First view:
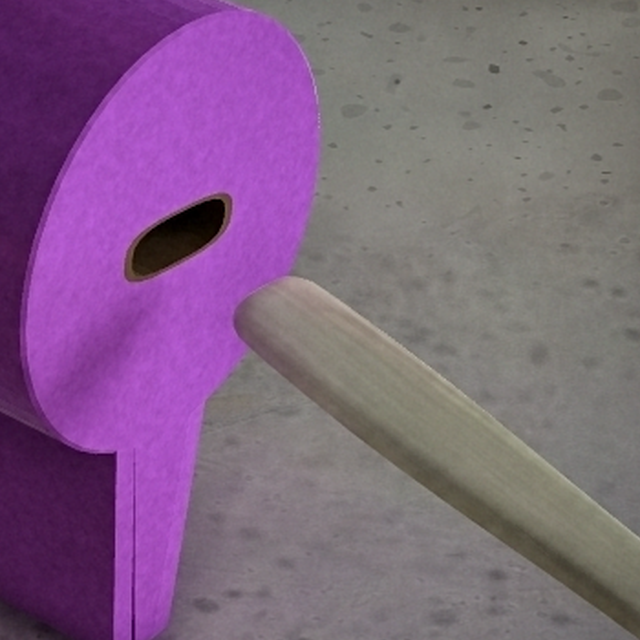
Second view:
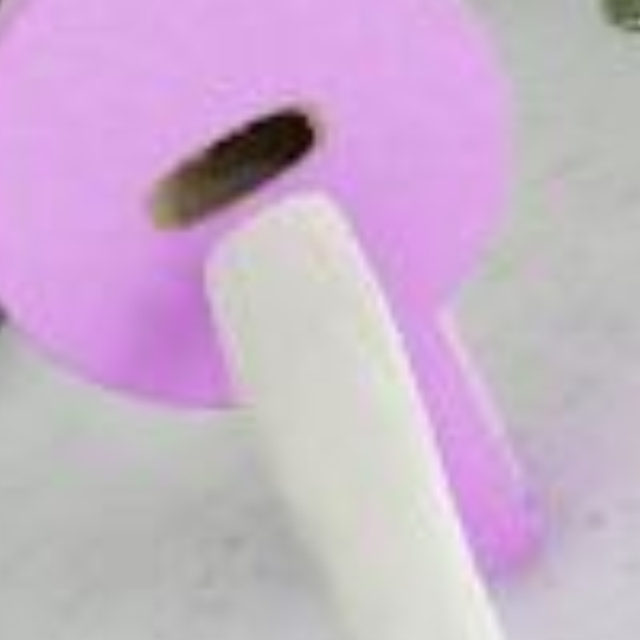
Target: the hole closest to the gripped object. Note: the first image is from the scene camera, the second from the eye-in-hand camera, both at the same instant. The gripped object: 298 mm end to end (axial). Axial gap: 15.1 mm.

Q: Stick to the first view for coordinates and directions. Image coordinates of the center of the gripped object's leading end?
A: (257, 294)
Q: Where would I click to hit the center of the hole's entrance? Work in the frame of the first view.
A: (179, 237)
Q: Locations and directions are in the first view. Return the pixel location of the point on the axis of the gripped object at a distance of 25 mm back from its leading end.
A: (379, 390)
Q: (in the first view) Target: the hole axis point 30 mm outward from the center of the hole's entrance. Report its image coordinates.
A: (334, 307)
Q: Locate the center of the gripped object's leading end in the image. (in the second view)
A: (264, 223)
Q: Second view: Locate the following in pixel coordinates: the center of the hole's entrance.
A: (234, 167)
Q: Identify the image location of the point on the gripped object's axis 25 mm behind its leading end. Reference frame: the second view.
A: (303, 330)
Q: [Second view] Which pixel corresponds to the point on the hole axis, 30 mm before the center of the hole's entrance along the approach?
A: (246, 239)
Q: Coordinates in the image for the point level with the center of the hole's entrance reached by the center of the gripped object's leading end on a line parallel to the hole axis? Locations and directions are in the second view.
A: (258, 188)
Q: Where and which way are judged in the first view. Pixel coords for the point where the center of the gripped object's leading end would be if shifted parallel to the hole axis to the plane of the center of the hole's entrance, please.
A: (180, 259)
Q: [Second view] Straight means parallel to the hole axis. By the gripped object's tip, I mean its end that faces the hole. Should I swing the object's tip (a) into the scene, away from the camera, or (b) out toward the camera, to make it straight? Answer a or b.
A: a
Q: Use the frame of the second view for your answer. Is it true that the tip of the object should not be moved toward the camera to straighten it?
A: Yes
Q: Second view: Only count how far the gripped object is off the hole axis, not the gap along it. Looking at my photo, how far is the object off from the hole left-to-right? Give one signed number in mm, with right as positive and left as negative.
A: +2.5 mm
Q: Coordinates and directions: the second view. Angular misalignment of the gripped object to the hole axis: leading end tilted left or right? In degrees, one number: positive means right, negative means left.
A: -5
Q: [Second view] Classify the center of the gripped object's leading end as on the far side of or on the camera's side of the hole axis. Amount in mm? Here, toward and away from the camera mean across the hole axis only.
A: 3.6 mm to the far side
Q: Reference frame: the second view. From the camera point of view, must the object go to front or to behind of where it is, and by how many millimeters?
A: To front, 3.6 mm
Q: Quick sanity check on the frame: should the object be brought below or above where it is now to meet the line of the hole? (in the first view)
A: Above
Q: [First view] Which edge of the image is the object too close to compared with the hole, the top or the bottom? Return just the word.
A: bottom
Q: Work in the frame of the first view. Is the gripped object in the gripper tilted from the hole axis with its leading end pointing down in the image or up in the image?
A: Up
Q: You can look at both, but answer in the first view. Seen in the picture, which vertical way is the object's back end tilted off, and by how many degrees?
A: Down, 13°
